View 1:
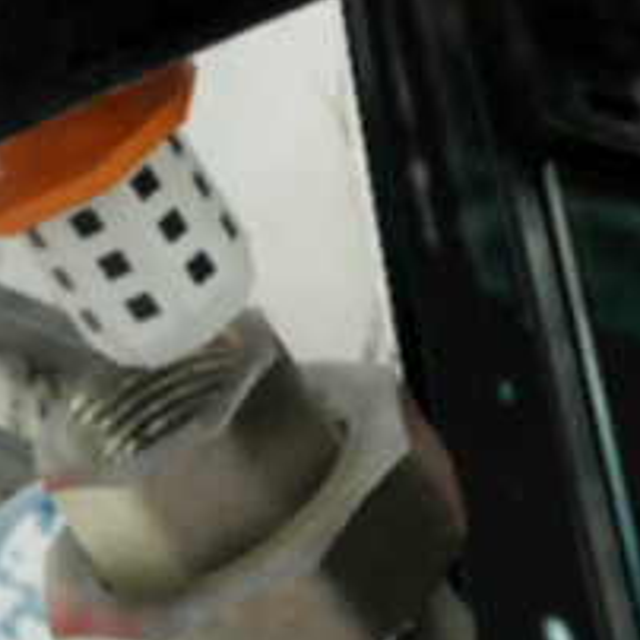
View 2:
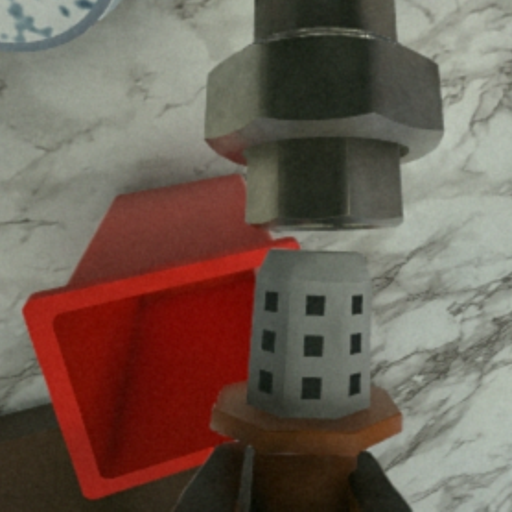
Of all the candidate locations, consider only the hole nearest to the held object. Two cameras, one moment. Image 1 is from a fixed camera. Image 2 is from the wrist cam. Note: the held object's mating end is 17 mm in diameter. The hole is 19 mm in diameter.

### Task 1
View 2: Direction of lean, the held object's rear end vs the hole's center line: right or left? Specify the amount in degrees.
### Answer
Left, 4°
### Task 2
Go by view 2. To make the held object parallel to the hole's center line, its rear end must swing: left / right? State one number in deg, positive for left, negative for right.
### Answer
-4
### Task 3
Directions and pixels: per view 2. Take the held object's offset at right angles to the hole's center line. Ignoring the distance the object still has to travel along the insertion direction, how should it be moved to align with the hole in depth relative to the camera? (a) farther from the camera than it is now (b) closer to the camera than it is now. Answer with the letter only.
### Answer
a
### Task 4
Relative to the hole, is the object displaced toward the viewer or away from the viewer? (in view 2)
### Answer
Toward the viewer
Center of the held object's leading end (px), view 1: (189, 321)
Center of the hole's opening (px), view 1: (148, 392)
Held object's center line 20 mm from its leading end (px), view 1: (80, 155)
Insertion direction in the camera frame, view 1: [0.50, 0.73, 0.47]
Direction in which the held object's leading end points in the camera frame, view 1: [0.51, 0.76, 0.41]
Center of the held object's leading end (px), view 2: (314, 250)
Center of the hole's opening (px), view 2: (327, 227)
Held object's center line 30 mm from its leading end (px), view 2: (303, 475)
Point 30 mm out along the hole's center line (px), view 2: (331, 428)
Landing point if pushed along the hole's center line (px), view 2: (314, 225)
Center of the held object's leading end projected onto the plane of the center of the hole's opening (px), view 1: (209, 350)
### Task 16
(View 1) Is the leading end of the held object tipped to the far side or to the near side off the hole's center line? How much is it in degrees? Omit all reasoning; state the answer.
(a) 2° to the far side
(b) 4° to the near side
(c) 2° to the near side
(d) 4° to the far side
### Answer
b
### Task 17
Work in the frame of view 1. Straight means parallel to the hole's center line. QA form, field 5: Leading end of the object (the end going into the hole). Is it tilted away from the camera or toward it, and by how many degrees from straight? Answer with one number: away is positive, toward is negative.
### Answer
-4°
